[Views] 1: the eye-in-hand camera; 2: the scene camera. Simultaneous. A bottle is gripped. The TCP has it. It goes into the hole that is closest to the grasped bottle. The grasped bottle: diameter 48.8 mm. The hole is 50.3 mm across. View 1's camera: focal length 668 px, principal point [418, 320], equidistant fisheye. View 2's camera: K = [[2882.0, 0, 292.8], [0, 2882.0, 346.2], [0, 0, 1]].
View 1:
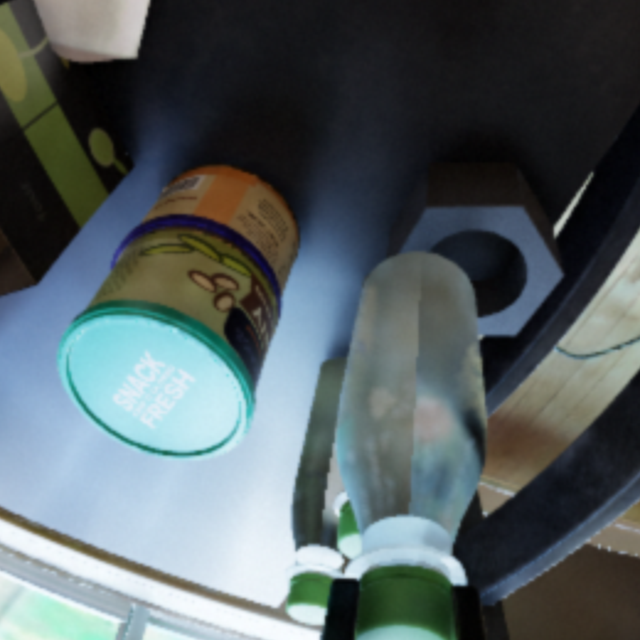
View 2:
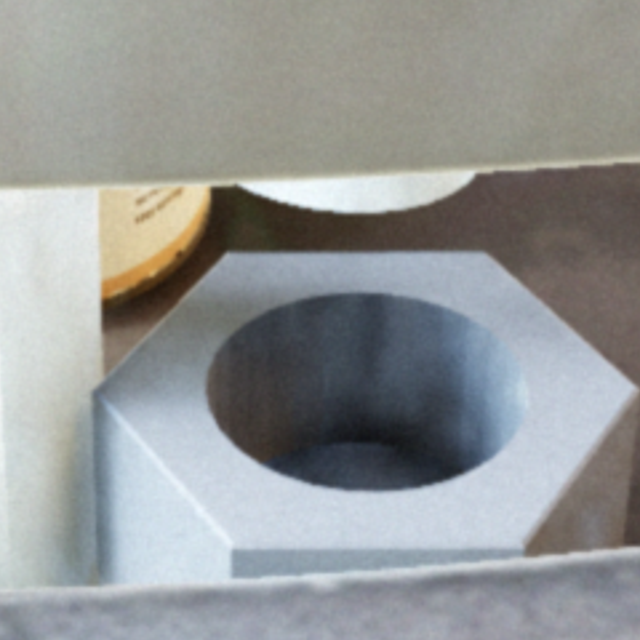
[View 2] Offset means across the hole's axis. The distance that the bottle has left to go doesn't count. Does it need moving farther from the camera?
No.
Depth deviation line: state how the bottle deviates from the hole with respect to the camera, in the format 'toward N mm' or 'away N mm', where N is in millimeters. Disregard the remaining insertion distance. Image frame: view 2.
away 25.4 mm
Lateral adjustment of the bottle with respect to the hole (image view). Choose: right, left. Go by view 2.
Right
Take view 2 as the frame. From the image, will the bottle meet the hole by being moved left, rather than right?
No
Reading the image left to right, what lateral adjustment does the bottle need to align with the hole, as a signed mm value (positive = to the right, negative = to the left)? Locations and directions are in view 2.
+7.0 mm
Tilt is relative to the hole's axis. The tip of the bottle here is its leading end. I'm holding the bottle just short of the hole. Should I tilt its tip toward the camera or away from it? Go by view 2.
Away from the camera.
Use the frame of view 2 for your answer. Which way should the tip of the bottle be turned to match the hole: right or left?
Right
